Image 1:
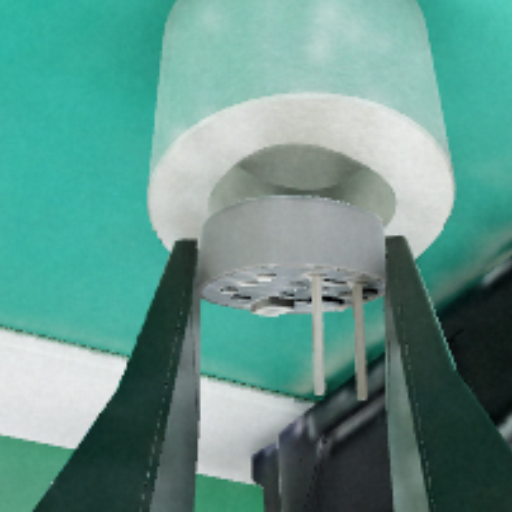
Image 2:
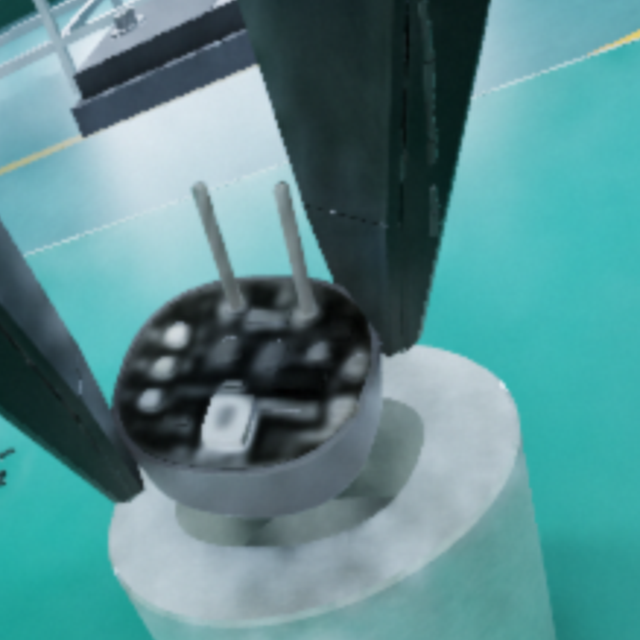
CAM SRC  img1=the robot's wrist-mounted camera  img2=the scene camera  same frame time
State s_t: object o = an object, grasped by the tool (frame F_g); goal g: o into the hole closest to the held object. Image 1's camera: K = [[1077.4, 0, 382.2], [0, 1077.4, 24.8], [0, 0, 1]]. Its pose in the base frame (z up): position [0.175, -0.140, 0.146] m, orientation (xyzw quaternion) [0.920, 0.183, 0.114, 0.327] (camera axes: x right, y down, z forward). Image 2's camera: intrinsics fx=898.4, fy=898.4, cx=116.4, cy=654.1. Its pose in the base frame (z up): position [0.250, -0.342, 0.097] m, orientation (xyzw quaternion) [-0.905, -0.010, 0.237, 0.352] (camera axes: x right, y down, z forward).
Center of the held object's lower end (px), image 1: (293, 222)
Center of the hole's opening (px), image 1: (303, 206)
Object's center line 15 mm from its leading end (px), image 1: (295, 323)
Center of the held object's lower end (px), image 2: (259, 429)
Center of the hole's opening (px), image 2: (293, 468)
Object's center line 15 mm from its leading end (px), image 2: (228, 340)
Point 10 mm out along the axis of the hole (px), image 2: (265, 395)
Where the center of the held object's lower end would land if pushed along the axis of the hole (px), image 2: (273, 464)
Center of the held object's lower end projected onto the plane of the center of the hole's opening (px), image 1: (292, 195)
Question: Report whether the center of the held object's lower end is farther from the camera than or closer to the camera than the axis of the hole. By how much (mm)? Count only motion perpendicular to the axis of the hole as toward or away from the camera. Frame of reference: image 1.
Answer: 2.6 mm closer
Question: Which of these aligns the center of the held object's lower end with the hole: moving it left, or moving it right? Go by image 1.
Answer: Right
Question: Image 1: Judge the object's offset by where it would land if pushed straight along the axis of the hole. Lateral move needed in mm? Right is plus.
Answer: 1.6 mm
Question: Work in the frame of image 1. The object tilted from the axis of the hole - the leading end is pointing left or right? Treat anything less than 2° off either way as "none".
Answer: none
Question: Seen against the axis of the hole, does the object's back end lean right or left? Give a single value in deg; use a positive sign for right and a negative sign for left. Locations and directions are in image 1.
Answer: -1
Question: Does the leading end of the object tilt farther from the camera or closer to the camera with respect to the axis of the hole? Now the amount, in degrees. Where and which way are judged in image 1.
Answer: 21° closer
